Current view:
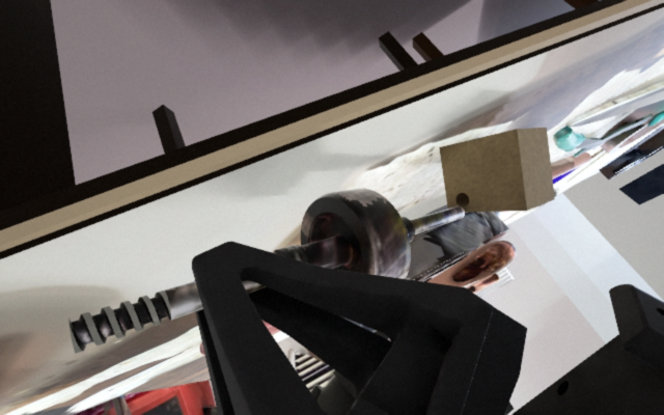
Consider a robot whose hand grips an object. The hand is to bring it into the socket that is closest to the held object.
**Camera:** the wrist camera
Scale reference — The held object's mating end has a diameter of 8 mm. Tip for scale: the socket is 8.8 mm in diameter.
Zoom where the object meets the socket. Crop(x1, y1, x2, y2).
crop(390, 160, 500, 270)
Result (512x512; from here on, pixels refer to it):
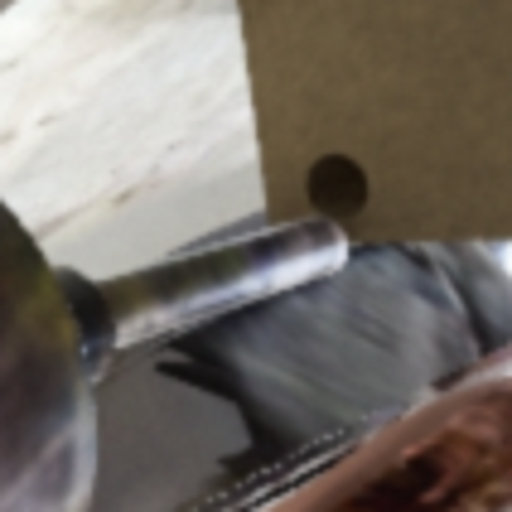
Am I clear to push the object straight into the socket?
Not yet. Swing the object's back end 5° to the far side, pivoting on its leading end. Move the object 0.67 cm toward the top of the picture and 0.43 cm to the near side. Then slide it straight in.
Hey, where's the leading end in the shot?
(322, 244)
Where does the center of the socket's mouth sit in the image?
(336, 187)
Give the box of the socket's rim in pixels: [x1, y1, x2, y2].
[306, 153, 368, 220]
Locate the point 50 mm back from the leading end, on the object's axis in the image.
(99, 315)
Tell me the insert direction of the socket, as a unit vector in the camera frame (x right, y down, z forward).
[0.81, -0.17, 0.56]
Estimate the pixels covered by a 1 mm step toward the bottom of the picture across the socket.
7.7
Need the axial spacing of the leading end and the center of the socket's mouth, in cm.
0.08 cm
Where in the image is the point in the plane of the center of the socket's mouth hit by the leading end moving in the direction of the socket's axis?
(325, 243)
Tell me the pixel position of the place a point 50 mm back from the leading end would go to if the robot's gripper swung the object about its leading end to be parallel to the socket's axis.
(68, 324)
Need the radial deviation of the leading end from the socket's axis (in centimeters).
0.79 cm
